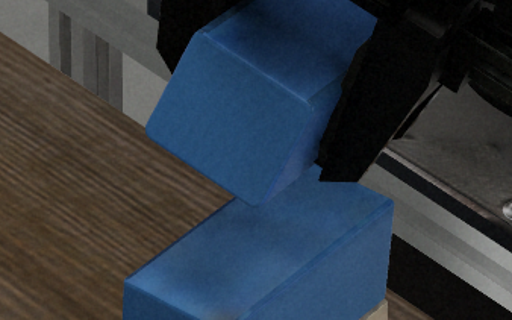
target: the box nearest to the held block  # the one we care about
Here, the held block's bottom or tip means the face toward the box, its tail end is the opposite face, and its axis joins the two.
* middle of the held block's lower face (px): [263, 125]
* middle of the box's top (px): [261, 237]
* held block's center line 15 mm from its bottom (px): [290, 70]
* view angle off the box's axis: 50.7°
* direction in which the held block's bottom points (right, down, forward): [-0.38, 0.78, 0.50]
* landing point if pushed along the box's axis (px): [260, 238]
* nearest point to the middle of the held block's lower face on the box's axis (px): [264, 124]
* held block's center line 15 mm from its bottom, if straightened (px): [264, 68]
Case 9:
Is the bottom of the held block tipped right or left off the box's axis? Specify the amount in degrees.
21.0° left
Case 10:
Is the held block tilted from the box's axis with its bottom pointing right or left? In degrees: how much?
21.0° left
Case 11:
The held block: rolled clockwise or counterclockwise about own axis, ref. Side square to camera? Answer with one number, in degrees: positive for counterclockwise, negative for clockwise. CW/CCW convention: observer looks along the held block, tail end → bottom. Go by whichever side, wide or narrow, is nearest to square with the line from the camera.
-14.7
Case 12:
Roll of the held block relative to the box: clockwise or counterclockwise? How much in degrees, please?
9.2° counterclockwise
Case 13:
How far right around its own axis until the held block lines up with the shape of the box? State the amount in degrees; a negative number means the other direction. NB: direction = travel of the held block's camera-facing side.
-9.2
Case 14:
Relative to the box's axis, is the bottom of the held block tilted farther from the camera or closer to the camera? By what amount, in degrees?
3.5° closer
